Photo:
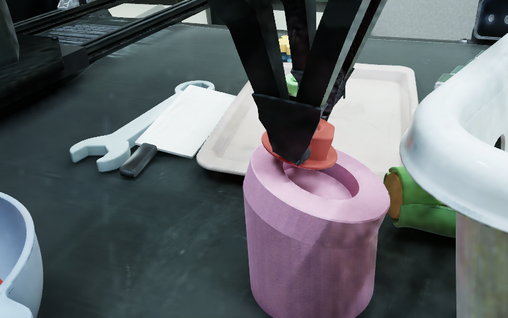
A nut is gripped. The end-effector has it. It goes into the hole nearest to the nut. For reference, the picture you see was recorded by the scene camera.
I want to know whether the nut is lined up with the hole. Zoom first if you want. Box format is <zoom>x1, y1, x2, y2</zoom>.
<zoom>200, 50, 430, 280</zoom>
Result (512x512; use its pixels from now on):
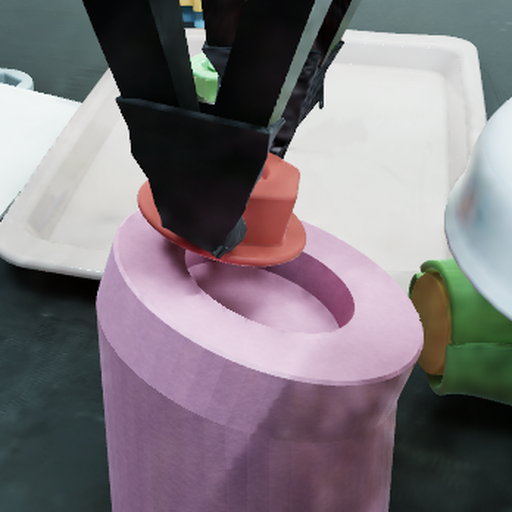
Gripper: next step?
Shift the nut 13.2 mm right. Then push it straight in.
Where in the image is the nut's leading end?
(220, 220)
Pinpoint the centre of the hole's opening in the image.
(270, 279)
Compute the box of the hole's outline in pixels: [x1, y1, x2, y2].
[185, 231, 354, 333]
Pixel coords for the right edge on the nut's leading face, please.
(304, 249)
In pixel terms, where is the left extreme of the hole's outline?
(186, 248)
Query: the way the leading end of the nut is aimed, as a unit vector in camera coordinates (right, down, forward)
[-0.23, 0.85, 0.48]
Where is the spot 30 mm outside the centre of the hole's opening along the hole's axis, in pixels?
(321, 147)
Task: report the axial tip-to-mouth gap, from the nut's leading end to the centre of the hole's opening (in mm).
8.2
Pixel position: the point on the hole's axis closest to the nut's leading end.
(283, 245)
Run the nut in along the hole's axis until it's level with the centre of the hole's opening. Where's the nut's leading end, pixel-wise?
(208, 255)
